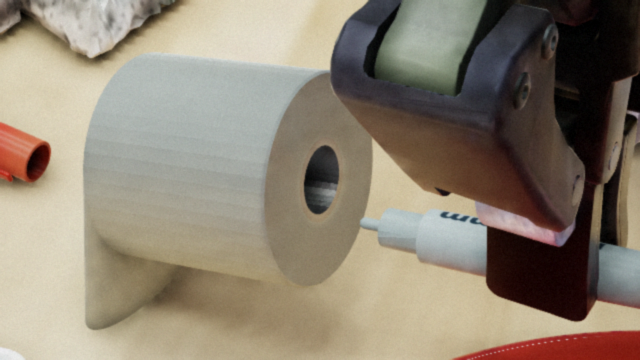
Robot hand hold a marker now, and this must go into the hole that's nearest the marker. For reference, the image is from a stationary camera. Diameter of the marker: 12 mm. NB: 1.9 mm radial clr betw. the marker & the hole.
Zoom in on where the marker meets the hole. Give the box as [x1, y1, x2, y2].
[170, 0, 510, 340]
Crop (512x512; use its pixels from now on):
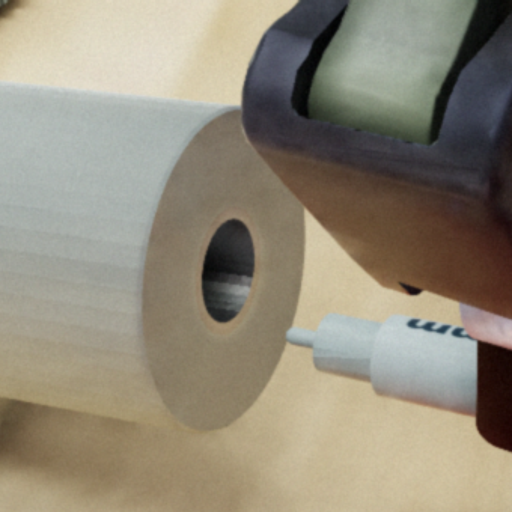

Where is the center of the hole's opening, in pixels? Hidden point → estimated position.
(228, 270)

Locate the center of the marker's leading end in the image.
(286, 334)

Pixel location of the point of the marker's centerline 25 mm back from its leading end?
(442, 366)

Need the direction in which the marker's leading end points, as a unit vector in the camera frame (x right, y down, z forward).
[-0.86, -0.17, 0.48]

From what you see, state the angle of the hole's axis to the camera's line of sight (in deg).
61 degrees

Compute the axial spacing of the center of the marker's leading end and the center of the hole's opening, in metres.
0.0132 m

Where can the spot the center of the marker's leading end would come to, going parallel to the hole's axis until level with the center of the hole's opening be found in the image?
(208, 322)

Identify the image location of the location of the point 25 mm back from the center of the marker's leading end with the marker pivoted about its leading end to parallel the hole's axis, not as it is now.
(443, 359)

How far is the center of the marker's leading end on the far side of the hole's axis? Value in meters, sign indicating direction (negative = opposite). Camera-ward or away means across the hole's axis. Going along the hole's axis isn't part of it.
-0.0037

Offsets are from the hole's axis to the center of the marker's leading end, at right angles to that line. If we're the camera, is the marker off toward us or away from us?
toward us

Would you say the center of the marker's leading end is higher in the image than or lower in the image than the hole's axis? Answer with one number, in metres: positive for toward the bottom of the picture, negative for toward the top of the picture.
0.0080

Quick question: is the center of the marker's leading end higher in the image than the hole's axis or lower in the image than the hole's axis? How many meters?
Lower, 0.0080 m

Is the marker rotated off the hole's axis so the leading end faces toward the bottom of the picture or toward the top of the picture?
Up
